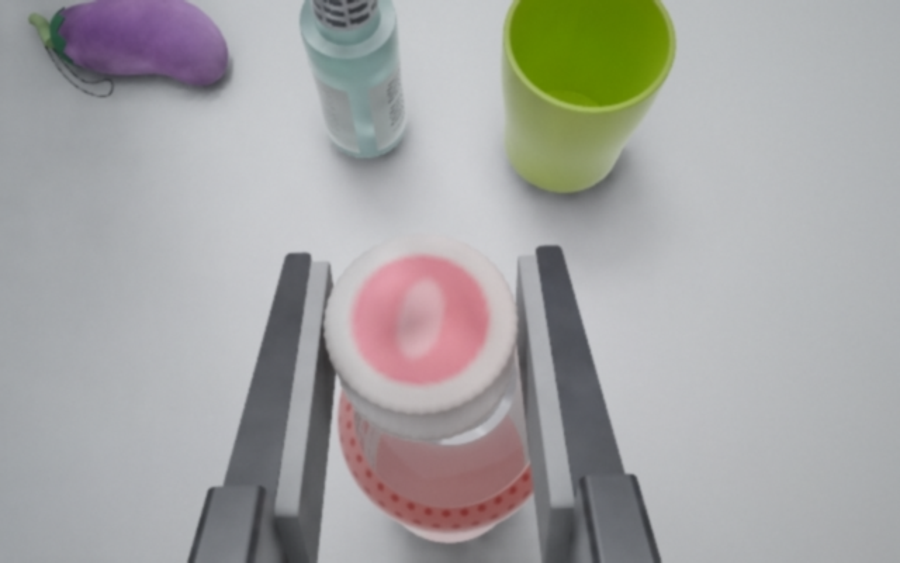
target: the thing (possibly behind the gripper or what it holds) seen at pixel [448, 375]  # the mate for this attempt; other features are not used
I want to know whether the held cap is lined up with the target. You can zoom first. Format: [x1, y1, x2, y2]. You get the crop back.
[230, 173, 620, 563]
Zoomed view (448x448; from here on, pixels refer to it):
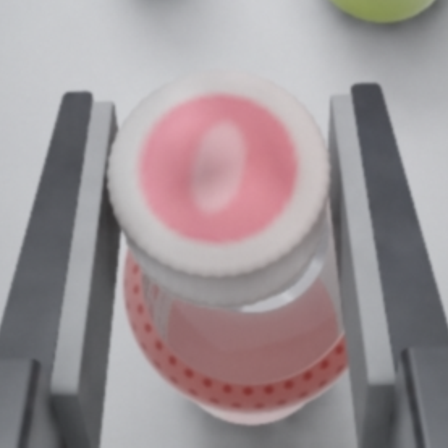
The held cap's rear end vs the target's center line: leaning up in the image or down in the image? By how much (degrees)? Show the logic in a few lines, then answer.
Bottom at (224, 208)
10 mm back along its center line: (221, 186)
If it were straight, that would be at (222, 191)
The difference has a component of 5.1 px up in the image
At about 6.98 px/mm, that's 5.1 / 6.98 = 0.7 mm
Its rear end leans asin(0.7 / 10) = 4° that way, so its bottom points down in the image
Answer: 4° up
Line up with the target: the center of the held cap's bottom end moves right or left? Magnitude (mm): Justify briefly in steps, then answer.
Bottom at (224, 208), target at (250, 232)
Gap along the axis ≈ 42.2 mm
Pushed straight on, it lands at (229, 260)
Its miss has a component of 21.6 px left
Scale that way ≈ 5.21 px/mm
Offset = 21.6 / 5.21 = 4.1 mm
Answer: 4.1 mm right
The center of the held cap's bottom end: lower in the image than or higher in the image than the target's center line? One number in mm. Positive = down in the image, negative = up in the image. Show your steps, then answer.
Bottom at (224, 208), target at (250, 232)
Gap along the axis ≈ 42.2 mm
Pushed straight on, it lands at (229, 260)
Its miss has a component of 28.1 px down in the image
Scale that way ≈ 5.15 px/mm
Offset = 28.1 / 5.15 = 5.5 mm
Answer: +5.5
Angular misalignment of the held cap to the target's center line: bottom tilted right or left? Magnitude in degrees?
1° right
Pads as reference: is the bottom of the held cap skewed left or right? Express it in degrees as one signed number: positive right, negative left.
0
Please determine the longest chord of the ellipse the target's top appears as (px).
158
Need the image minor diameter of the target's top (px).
154
